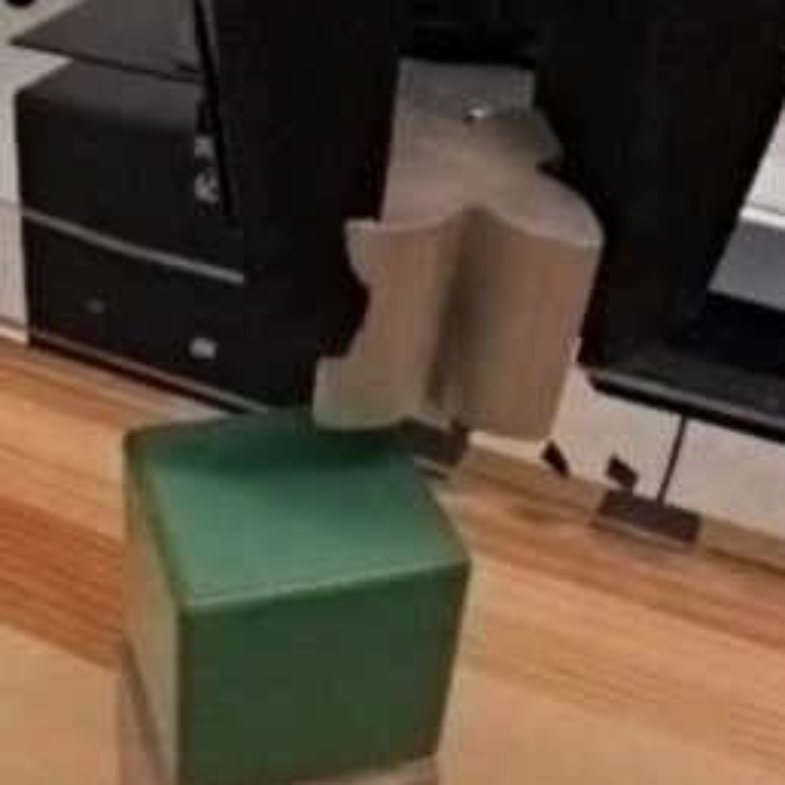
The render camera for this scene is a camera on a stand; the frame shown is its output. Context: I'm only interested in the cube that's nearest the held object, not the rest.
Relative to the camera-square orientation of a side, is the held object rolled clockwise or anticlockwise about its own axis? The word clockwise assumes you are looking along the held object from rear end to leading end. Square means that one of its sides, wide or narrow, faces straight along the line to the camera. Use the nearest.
Anticlockwise

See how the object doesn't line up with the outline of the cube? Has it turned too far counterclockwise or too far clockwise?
clockwise

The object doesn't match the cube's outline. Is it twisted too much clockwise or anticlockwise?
clockwise

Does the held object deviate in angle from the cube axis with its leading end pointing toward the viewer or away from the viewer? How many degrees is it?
Away, 6.7°

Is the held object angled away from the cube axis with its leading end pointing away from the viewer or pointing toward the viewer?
Away

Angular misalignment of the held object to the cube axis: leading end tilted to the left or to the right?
Left

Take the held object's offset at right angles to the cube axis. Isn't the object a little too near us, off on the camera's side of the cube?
No
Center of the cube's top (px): (290, 489)
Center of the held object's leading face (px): (428, 360)
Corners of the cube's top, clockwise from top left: (119, 425), (378, 390), (480, 558), (180, 608)
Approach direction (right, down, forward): [0.03, 0.88, 0.48]

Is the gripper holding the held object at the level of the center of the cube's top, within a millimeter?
No
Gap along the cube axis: 6.6 mm
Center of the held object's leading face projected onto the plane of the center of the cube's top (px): (422, 412)
